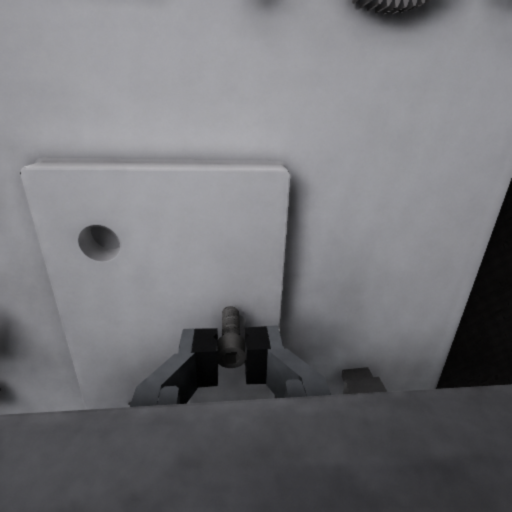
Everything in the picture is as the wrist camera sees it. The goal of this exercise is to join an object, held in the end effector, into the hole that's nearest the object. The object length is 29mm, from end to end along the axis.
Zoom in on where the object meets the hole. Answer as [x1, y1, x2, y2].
[190, 270, 290, 370]
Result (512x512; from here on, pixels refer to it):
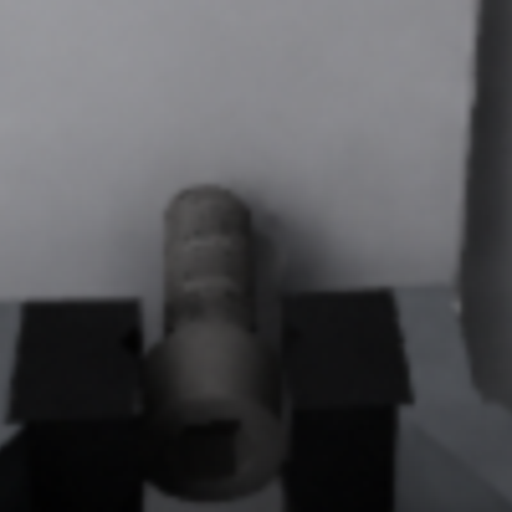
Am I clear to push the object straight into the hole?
Not yet. Swing the object's rear end 6° closer to the camera, pivoting on its leading end. Move the object 3 mm right and 8 mm farther from the camera. Then slide it straight in.
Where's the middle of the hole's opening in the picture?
(237, 269)
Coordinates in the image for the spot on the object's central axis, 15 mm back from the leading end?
(210, 330)
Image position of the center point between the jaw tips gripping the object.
(209, 346)
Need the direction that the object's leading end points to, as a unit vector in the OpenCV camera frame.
[-0.08, -0.52, 0.85]
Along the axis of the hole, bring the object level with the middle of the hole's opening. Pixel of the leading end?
(207, 204)
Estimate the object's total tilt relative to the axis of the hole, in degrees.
6
